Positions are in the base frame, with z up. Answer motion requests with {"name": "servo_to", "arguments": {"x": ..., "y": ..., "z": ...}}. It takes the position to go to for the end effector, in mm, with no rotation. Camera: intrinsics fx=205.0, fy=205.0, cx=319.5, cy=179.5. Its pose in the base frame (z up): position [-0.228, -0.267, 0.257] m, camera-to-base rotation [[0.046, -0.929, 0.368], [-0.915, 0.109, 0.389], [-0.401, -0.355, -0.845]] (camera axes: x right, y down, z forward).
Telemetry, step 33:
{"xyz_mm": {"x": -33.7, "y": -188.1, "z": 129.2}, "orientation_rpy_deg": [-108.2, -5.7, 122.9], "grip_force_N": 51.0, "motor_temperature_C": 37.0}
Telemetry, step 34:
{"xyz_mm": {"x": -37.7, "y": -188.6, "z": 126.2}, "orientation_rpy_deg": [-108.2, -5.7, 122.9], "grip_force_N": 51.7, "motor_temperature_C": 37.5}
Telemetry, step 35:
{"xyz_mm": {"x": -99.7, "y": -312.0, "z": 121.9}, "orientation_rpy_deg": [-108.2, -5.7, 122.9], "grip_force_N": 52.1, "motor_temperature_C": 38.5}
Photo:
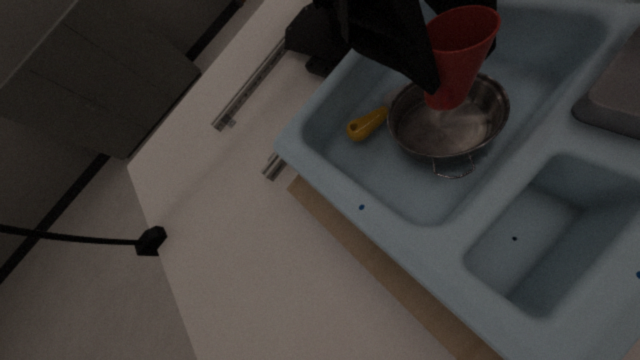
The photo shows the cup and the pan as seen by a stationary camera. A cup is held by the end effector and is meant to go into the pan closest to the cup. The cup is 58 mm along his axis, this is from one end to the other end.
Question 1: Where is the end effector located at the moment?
{"x": -99.7, "y": -312.0, "z": 121.9}
